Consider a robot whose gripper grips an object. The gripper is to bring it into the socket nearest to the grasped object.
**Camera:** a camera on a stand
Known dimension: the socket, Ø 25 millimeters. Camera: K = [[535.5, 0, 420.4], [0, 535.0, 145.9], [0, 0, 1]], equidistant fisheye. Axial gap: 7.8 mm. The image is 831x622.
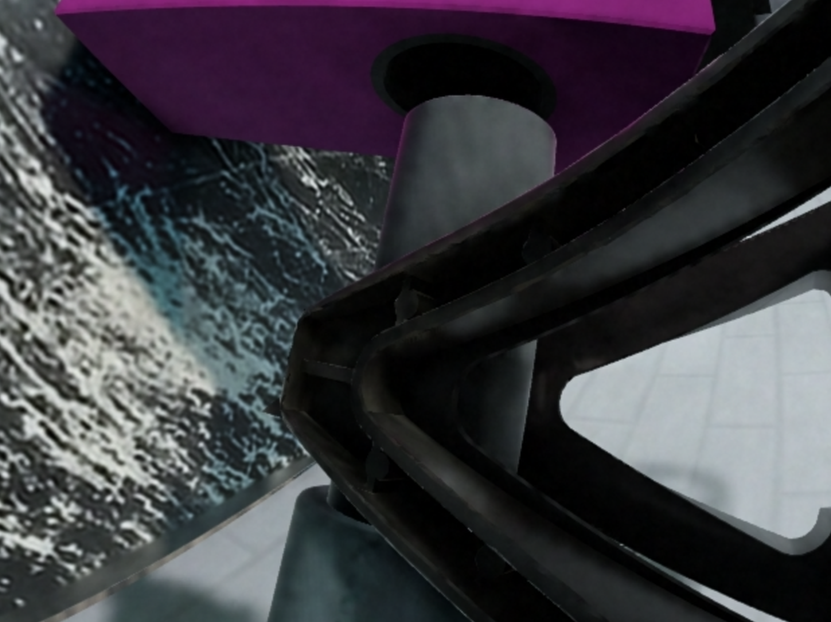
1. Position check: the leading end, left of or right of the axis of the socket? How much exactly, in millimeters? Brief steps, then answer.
Leading end at (479, 134), socket at (462, 93)
Gap along the axis ≈ 7.8 mm
Pushed straight in, it lands at (486, 89)
Its miss has a component of 23.3 px right
Scale that way ≈ 6.58 px/mm
Offset = 23.3 / 6.58 = 3.5 mm
Final answer: right, 3.5 mm
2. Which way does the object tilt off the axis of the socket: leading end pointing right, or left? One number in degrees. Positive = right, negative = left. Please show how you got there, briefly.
Leading end at (479, 134)
50 mm back along its center line: (419, 499)
If it were straight, that would be at (414, 499)
The difference has a component of 4.9 px right
At about 8.26 px/mm, that's 4.9 / 8.26 = 0.6 mm
Its back end leans asin(0.6 / 50) = 1° that way, so its leading end points left
Final answer: -1
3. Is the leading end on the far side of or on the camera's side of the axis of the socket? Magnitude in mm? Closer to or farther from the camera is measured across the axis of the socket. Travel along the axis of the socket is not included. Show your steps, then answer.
Leading end at (479, 134), socket at (462, 93)
Gap along the axis ≈ 7.8 mm
Pushed straight in, it lands at (486, 89)
Its miss has a component of 7.8 px towards the camera
Scale that way ≈ 3.5 px/mm
Offset = 7.8 / 3.5 = 2.2 mm
Final answer: camera's side, 2.2 mm
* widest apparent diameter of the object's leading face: 153 px
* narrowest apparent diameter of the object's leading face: 71 px
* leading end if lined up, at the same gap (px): (454, 137)
